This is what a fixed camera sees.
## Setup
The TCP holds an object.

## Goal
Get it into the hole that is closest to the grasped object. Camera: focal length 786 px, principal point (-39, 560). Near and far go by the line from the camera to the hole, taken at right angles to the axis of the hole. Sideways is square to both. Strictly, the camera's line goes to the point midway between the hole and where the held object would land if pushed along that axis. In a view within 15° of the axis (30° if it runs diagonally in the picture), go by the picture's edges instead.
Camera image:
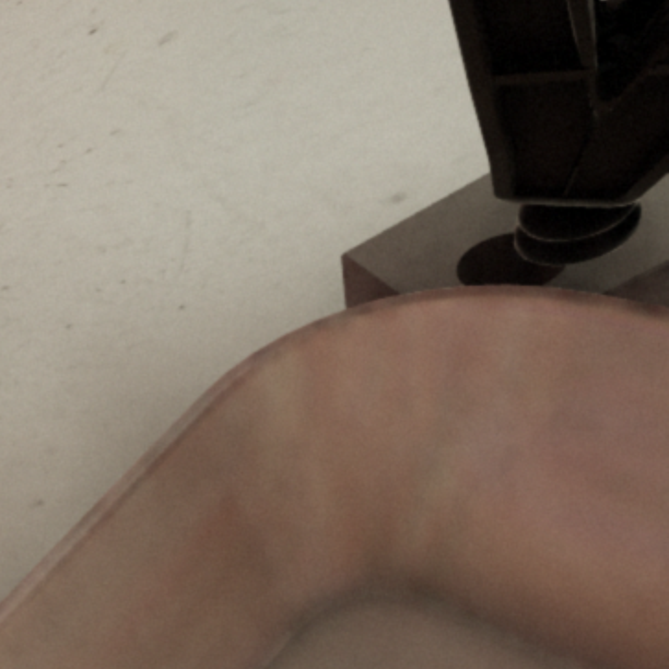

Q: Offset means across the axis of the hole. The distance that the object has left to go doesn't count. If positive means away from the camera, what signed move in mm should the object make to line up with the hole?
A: +6.4 mm

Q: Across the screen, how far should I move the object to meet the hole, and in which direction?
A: 6.7 mm to the left

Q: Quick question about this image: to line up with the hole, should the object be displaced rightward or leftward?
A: It should be displaced leftward.

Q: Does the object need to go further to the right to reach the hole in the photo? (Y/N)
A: N

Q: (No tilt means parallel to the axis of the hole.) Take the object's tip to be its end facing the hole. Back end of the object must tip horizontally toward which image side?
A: Right

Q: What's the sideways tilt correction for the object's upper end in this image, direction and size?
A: Right, 4°
